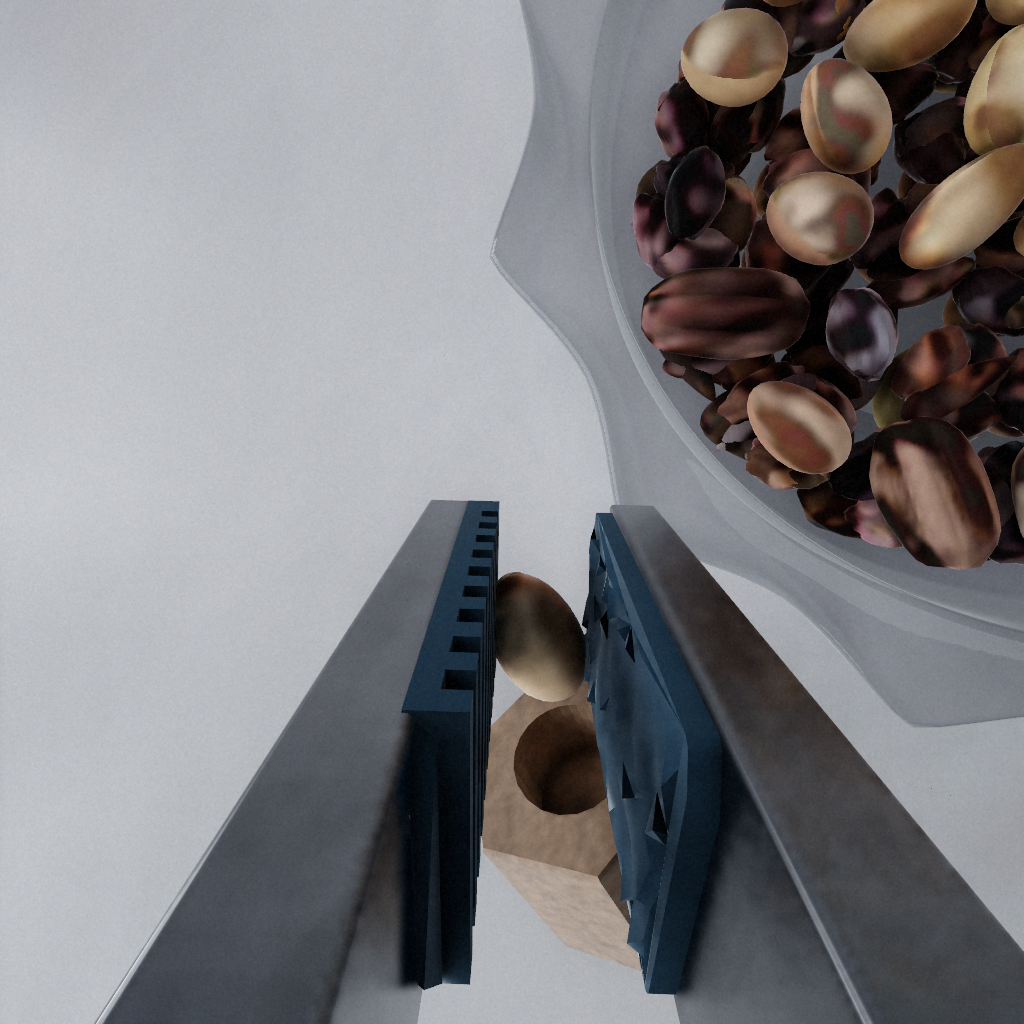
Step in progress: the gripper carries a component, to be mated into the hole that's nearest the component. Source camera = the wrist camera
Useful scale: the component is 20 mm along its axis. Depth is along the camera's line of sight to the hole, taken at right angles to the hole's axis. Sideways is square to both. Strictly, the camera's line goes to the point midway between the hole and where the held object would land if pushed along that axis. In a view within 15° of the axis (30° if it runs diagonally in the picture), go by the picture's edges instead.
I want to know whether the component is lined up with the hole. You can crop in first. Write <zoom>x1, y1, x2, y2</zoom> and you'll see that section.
<zoom>440, 500, 780, 840</zoom>
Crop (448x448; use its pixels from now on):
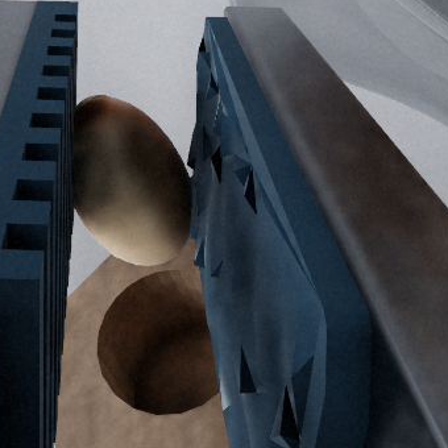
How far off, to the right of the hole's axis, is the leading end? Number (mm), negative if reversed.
4
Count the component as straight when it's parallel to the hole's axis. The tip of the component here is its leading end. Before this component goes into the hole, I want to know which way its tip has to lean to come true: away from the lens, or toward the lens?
Away from the lens
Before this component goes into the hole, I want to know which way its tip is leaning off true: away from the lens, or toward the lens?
Toward the lens
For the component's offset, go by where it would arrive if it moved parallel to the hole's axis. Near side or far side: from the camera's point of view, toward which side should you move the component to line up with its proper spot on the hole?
Near side
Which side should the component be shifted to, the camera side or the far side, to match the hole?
The camera side, 2 mm.
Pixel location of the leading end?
(159, 251)
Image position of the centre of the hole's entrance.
(166, 337)
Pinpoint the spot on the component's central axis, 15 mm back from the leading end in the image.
(110, 143)
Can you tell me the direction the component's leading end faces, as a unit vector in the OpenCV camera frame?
[0.37, 0.85, 0.37]
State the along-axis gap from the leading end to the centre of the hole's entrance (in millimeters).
10
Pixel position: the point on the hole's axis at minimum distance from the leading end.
(134, 283)
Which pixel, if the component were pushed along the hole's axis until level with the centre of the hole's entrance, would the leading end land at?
(188, 305)
